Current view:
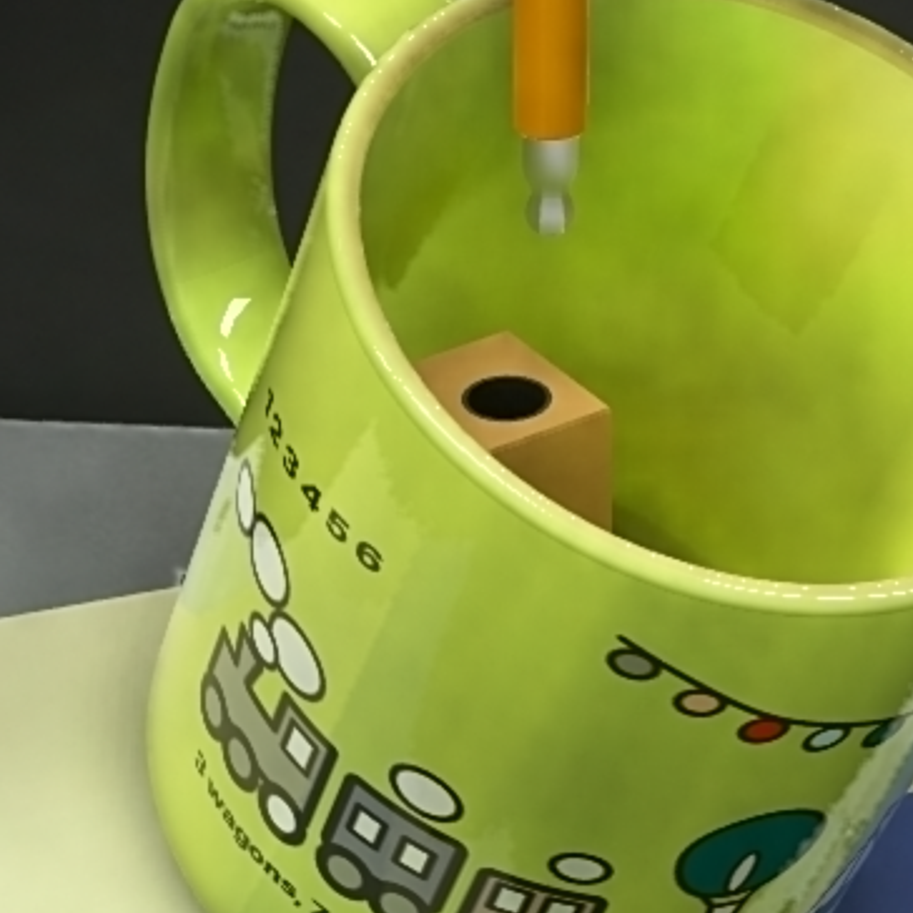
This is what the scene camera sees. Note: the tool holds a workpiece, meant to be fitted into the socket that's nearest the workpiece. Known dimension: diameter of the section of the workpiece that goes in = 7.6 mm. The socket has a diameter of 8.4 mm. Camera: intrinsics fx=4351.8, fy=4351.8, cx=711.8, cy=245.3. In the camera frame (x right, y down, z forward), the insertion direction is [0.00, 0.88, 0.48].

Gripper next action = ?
Tilt the workpiece's rear end 6 deg toward the viewer, pivoting on its leading end. Move the workpiece 4.8 mm to the left and 1.8 mm away from the viewer. Then slide it straight in.

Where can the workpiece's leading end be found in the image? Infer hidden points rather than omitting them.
[549, 230]

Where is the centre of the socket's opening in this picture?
[506, 398]

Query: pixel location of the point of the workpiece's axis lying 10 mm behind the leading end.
[550, 139]

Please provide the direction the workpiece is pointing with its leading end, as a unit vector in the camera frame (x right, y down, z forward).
[-0.02, 0.92, 0.39]

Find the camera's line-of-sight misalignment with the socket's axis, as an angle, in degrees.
59

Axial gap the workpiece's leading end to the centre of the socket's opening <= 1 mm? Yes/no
No

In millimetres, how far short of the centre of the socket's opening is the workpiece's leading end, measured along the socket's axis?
21.1 mm

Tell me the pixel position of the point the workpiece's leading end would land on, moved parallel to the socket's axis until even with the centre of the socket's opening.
[552, 406]
